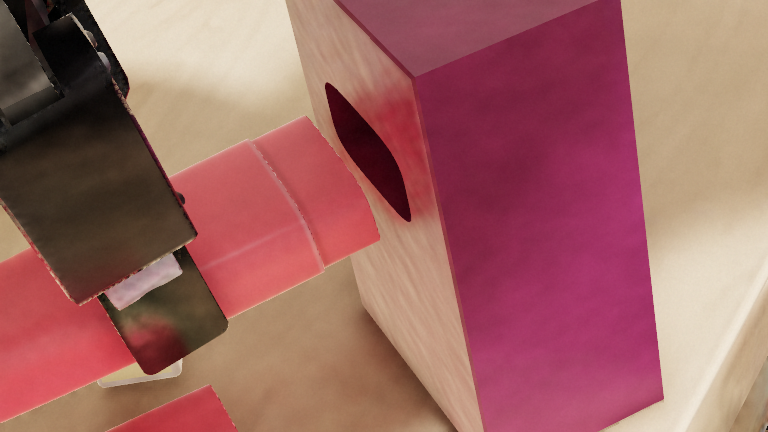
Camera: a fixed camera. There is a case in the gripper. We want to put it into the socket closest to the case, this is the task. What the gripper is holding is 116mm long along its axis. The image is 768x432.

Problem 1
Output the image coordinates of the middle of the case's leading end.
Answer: (341, 175)
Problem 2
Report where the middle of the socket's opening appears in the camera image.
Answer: (366, 150)
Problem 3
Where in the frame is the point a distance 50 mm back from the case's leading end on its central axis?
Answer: (147, 270)
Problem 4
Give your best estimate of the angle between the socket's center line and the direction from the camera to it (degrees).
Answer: 76.2 degrees
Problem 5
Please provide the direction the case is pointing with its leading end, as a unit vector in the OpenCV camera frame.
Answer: [0.88, -0.44, 0.16]
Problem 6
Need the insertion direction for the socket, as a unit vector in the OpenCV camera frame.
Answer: [0.89, -0.39, 0.23]
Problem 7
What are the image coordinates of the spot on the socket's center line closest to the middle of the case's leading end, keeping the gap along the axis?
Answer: (350, 157)
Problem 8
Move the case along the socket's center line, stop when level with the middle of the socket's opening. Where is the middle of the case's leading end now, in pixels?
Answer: (356, 169)
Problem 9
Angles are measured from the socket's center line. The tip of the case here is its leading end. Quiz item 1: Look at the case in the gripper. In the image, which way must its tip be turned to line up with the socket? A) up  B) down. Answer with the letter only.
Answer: B
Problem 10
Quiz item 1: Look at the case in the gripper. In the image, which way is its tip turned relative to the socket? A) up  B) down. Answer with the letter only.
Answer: A
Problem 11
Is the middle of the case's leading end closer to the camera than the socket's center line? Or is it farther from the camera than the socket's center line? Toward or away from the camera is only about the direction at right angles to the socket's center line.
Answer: Farther
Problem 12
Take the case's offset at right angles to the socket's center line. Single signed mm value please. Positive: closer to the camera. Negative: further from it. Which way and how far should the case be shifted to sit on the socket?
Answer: 16
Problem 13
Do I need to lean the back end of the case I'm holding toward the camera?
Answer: Yes.
